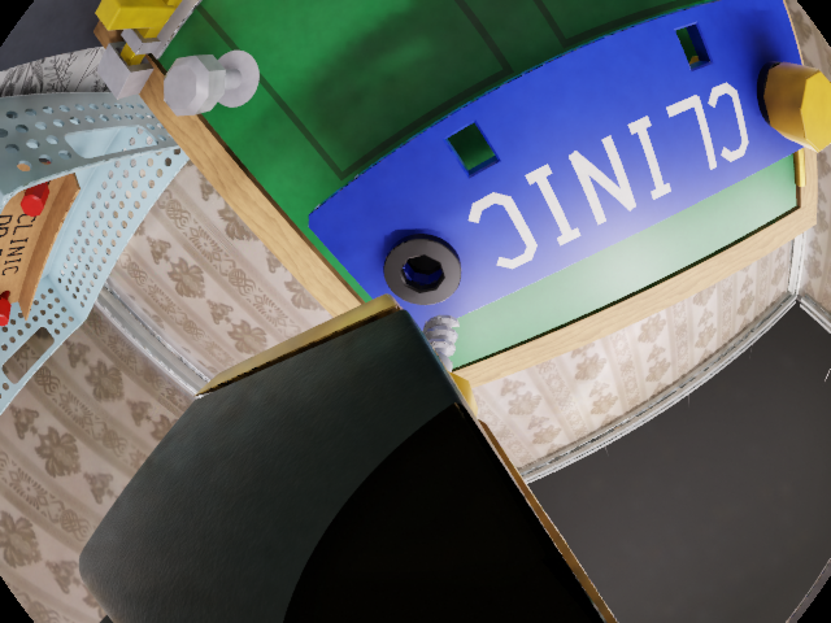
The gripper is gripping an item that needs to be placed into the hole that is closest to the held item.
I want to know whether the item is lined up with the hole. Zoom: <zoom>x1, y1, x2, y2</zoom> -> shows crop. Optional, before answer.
<zoom>390, 240, 520, 370</zoom>
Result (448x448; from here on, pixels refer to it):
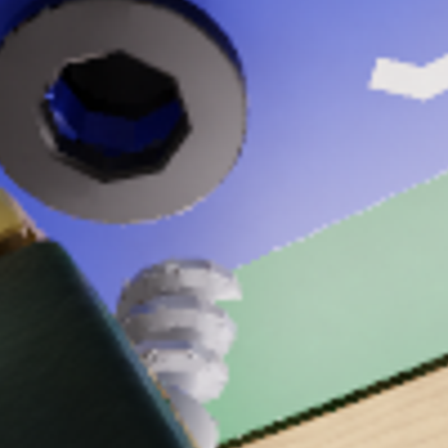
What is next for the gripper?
Tilt the item's rear end 6° right, pivoting on its leading end. Move the item 7.6 mm left and 9.8 mm closer to the camera. Then push it straight in.
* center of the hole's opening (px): [112, 118]
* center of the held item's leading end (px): [183, 282]
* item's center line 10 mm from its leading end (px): [165, 361]
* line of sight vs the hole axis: 33°
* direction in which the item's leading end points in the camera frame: [0.21, -0.61, 0.77]
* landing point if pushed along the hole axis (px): [187, 215]
